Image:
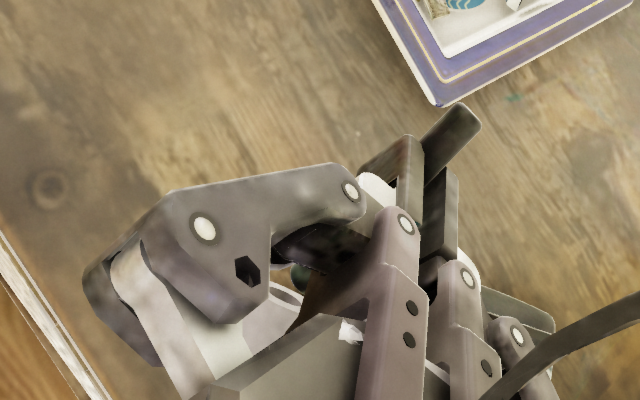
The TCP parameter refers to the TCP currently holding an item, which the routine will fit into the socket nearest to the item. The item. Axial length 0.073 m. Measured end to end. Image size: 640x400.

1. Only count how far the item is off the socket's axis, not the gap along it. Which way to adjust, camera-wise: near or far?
Far.

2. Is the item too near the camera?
Yes

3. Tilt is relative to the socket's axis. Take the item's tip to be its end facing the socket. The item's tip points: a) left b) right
a

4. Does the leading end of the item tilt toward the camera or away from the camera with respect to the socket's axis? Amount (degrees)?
12 degrees away

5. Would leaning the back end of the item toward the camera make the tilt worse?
Yes
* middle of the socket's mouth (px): [284, 296]
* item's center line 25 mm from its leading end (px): [355, 228]
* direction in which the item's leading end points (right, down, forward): [-0.67, 0.69, 0.27]
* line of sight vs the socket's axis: 78 degrees
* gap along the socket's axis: 0.60 cm
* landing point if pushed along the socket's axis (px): [290, 301]
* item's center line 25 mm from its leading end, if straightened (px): [333, 209]
